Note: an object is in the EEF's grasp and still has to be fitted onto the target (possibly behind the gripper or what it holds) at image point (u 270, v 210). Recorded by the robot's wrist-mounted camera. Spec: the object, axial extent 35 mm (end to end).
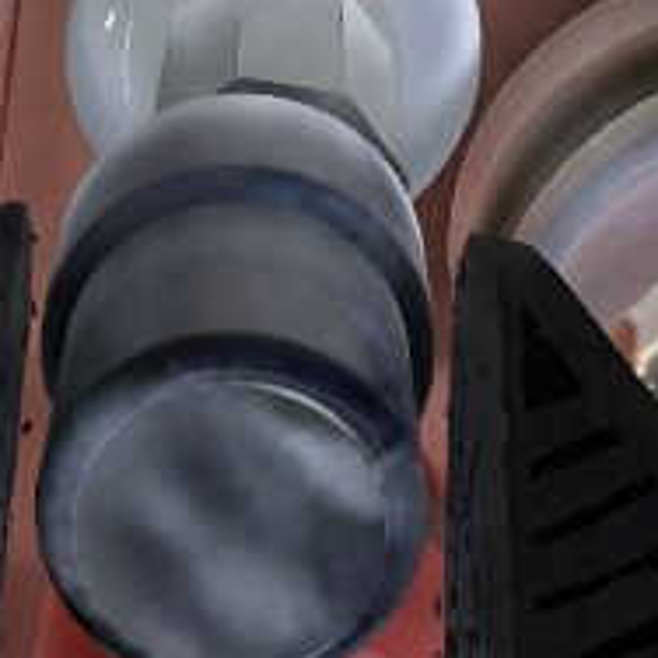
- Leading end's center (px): (240, 269)
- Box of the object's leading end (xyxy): [58, 94, 422, 436]
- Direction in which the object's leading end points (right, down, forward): [0.04, -0.34, 0.94]
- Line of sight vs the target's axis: 18 degrees
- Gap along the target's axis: 3 mm
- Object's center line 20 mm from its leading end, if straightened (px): (234, 399)
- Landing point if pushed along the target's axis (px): (241, 254)
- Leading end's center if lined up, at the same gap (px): (270, 224)
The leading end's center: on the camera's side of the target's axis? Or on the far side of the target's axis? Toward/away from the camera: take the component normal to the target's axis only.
Far side
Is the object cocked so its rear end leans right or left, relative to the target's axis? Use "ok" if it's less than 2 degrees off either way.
ok
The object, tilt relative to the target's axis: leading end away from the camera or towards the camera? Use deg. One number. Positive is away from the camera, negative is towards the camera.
-1
